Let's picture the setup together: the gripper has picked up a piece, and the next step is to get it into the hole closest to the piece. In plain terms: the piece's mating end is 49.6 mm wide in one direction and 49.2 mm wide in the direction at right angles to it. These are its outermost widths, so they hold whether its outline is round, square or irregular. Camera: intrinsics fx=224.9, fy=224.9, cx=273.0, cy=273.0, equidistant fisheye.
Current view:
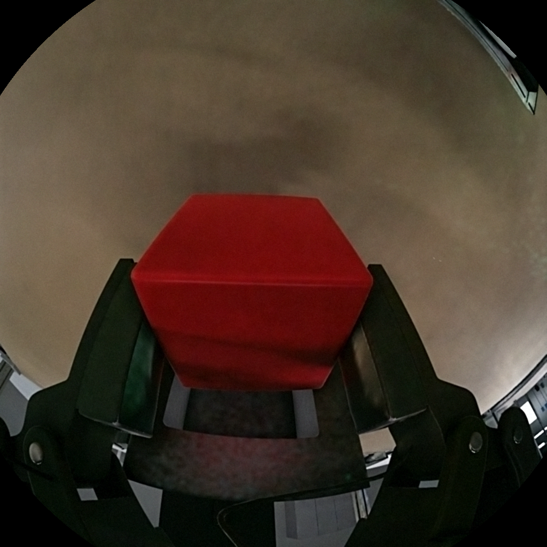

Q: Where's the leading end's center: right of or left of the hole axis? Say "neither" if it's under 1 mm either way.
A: right

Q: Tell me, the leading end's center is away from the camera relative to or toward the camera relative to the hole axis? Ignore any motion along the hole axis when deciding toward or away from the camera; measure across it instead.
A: away

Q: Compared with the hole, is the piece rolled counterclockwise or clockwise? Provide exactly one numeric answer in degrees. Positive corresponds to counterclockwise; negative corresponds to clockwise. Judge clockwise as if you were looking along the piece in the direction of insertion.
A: 2

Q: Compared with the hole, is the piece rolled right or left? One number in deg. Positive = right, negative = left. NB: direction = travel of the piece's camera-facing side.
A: 2

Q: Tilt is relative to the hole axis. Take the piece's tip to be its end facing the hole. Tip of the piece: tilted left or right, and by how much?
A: Right by 4°

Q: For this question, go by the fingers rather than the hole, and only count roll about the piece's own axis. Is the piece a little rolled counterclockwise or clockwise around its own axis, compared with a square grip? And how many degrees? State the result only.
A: clockwise, 1 degree

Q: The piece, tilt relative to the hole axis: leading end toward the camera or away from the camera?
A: away

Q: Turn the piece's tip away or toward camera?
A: toward

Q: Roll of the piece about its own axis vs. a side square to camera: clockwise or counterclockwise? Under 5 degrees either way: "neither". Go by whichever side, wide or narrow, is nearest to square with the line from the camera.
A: neither

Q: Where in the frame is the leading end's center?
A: (252, 337)

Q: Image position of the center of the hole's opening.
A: (243, 372)

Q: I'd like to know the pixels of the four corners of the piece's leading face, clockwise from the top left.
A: (202, 295), (302, 296), (322, 389), (181, 388)

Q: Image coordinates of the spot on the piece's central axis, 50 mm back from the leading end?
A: (253, 219)

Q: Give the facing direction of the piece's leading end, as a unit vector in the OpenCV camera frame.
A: [-0.07, 0.80, 0.60]

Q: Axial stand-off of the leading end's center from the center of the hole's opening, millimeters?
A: 5 mm

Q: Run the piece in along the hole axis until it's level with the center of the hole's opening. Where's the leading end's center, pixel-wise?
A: (251, 344)

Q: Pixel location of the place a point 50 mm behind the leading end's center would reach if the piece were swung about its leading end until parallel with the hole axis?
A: (268, 215)
